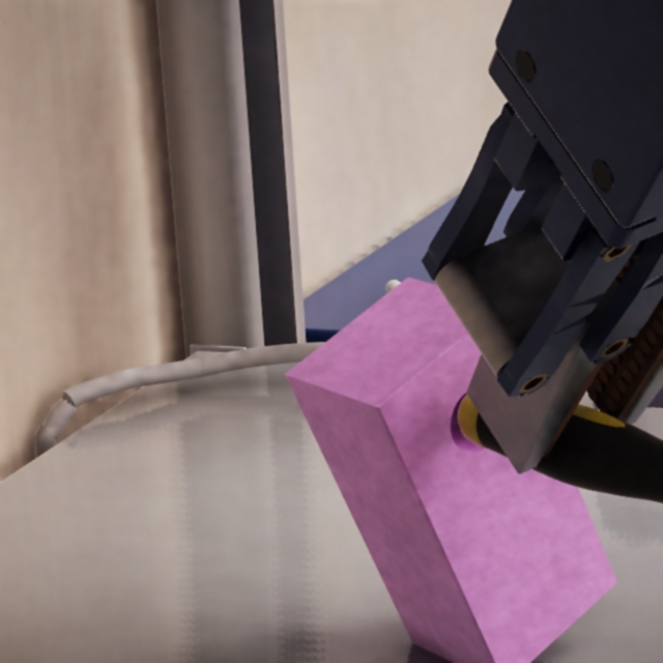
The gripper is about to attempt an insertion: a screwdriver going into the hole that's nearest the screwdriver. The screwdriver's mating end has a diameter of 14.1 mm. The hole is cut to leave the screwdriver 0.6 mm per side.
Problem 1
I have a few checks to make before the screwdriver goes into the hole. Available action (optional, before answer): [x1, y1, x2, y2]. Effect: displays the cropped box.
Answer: [350, 260, 640, 550]
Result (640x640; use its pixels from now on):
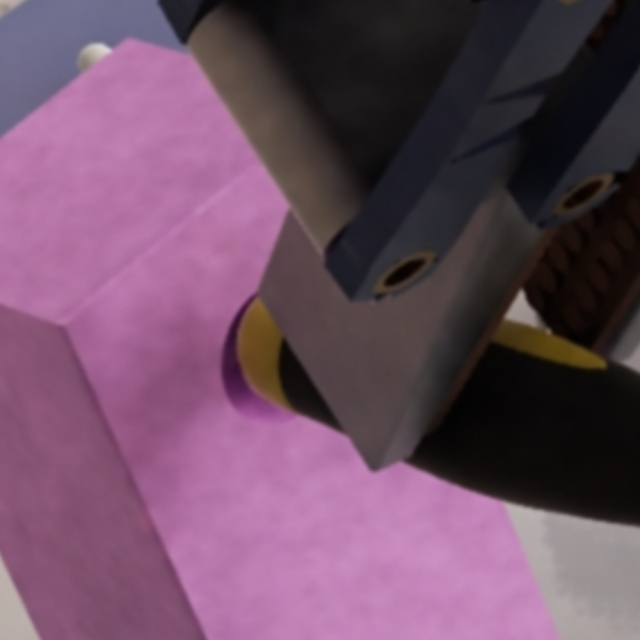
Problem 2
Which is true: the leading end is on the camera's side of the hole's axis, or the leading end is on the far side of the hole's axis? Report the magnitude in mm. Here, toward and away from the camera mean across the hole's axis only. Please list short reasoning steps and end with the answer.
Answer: Leading end at [270, 334], hole at [279, 352]
Gap along the axis ≈ 5.9 mm
Pushed straight in, it lands at [233, 321]
Its miss has a component of 53.7 px towards the camera
Scale that way ≈ 7.24 px/mm
Offset = 53.7 / 7.24 = 7.4 mm
Final answer: 7.4 mm to the camera's side
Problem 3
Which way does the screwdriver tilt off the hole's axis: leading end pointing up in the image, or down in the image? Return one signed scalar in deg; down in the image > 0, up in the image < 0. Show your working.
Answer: Leading end at [270, 334]
30 mm back along its center line: [471, 399]
If it were straight, that would be at [469, 401]
The difference has a component of 3.1 px up in the image
At about 10.38 px/mm, that's 3.1 / 10.38 = 0.3 mm
Its tail end leans asin(0.3 / 30) = 1° that way, so its leading end points down in the image
Final answer: +1
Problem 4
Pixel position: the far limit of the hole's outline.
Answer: [331, 370]
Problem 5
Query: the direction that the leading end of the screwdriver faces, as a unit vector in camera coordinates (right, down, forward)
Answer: [-0.60, -0.18, 0.78]
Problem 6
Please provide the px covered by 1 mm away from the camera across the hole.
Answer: 7.2
